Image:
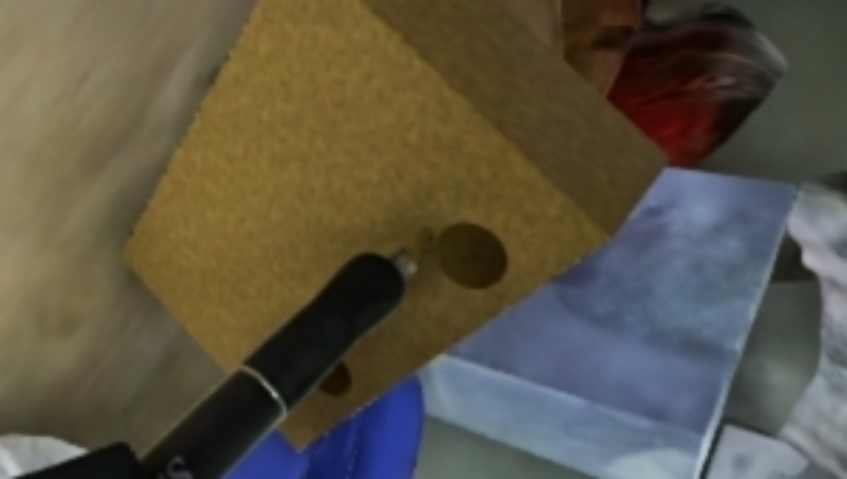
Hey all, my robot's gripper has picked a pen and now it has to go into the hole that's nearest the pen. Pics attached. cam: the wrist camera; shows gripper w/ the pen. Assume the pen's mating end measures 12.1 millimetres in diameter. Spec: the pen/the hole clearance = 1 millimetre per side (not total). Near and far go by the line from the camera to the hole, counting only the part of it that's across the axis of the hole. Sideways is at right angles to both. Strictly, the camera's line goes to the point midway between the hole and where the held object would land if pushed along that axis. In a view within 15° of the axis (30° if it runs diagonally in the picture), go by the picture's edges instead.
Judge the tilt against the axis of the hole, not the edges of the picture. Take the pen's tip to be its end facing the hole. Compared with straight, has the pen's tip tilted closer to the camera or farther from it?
Closer to the camera.

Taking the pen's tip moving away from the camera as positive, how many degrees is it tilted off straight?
-16°

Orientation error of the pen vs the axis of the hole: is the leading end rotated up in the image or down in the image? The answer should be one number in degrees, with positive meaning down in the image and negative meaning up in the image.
0

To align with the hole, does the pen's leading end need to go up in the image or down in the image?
Down
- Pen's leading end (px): [428, 229]
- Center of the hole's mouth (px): [469, 256]
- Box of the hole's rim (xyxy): [434, 222, 507, 289]
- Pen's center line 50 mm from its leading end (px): [244, 407]
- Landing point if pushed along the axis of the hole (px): [441, 218]
